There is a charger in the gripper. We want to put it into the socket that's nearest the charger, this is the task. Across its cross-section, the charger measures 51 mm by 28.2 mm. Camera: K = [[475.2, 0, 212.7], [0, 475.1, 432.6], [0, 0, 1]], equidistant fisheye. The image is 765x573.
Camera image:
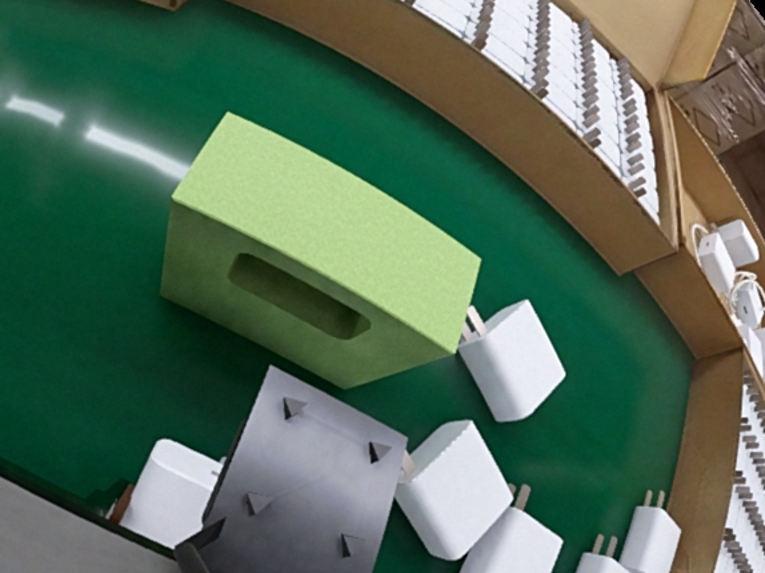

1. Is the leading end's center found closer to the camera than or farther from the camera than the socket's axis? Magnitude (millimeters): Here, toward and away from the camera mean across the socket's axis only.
7 mm farther
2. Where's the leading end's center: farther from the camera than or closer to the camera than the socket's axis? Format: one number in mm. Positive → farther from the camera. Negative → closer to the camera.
7
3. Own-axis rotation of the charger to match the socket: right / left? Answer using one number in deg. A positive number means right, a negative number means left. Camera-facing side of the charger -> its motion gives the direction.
1
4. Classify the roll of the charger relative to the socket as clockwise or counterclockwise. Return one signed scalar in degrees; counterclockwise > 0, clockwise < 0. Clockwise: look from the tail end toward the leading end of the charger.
1
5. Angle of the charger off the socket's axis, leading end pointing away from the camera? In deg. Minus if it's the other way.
-19
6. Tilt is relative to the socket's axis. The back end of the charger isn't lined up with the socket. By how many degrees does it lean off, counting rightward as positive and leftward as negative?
-3°
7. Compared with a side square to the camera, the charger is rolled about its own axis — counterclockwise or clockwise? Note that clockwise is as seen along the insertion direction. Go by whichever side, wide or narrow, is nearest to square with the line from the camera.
Clockwise
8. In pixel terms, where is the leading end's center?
[224, 478]
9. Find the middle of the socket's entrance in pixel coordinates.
[297, 299]
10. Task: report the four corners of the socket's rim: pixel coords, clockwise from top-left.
[238, 247], [378, 324], [343, 343], [223, 279]
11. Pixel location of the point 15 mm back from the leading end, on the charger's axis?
[205, 514]
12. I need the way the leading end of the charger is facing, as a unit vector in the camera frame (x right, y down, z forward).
[0.44, -0.87, -0.23]
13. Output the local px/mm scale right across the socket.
2.9
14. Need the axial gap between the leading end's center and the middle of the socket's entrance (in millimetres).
66
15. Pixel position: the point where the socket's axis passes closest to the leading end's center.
[216, 473]
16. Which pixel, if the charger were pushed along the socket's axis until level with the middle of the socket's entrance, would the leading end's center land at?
[301, 310]
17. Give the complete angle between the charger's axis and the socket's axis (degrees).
19
